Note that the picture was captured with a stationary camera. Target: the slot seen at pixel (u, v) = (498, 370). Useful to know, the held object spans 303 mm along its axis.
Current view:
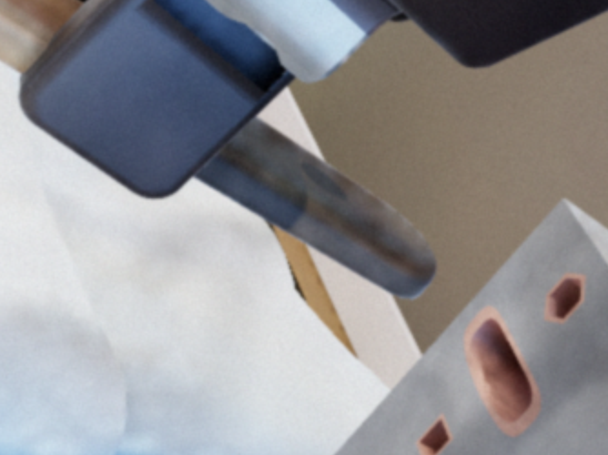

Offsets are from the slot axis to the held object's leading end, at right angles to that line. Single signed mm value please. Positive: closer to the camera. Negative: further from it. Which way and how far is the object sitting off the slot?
-2.4

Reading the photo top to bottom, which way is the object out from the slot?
Toward the top

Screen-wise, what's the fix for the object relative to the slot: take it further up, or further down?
Take it further down on the screen.
